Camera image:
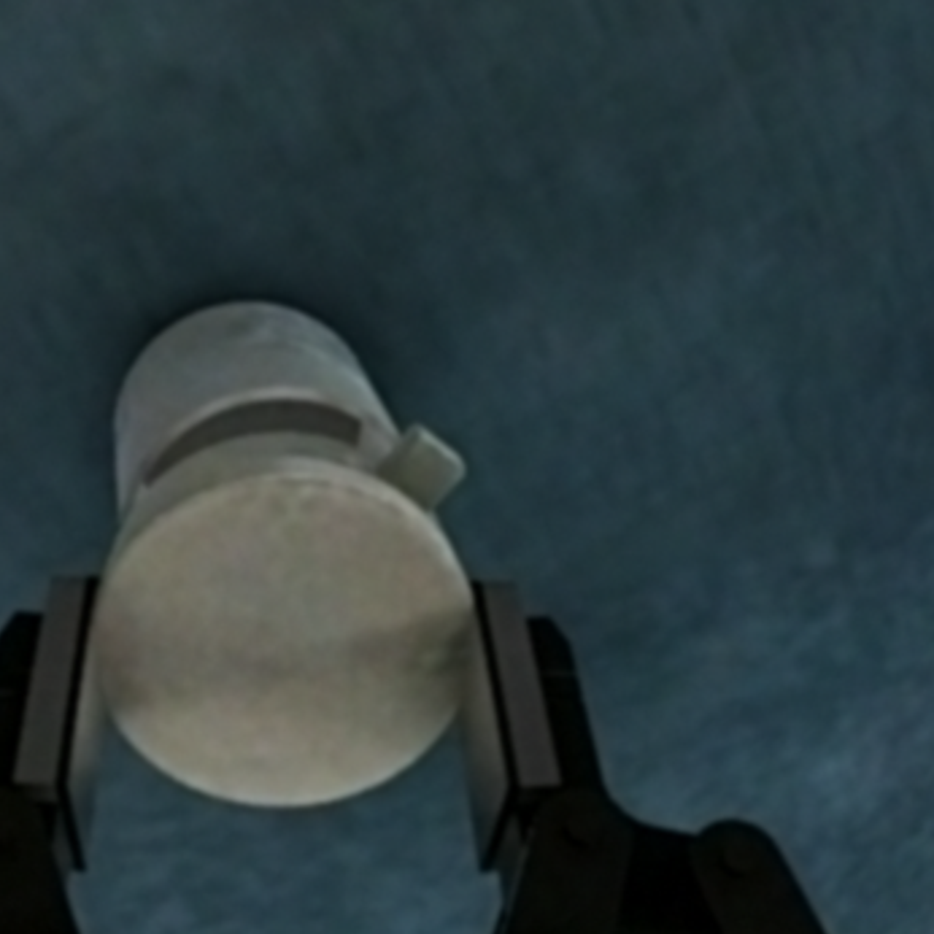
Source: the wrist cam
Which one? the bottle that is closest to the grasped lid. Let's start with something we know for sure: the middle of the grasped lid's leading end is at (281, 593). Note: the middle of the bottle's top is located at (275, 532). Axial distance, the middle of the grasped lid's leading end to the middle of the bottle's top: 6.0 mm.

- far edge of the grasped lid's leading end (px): (319, 730)
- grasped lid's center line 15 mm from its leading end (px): (283, 641)
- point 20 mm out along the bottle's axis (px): (294, 598)
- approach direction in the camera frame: [-0.15, -0.30, 0.94]
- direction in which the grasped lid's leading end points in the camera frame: [-0.03, -0.25, 0.97]
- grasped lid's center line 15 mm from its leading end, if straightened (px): (295, 646)
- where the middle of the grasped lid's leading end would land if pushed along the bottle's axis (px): (275, 574)
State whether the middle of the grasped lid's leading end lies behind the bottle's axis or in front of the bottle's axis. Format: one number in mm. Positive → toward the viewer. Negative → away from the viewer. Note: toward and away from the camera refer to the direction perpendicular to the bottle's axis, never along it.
-7.3
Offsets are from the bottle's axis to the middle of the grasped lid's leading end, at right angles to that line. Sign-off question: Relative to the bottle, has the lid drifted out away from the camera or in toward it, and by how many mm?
Out away from the camera, 7.3 mm
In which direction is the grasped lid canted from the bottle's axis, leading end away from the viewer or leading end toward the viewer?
away
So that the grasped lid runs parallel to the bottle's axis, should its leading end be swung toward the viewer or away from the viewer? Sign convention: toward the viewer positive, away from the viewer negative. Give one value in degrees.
4.8
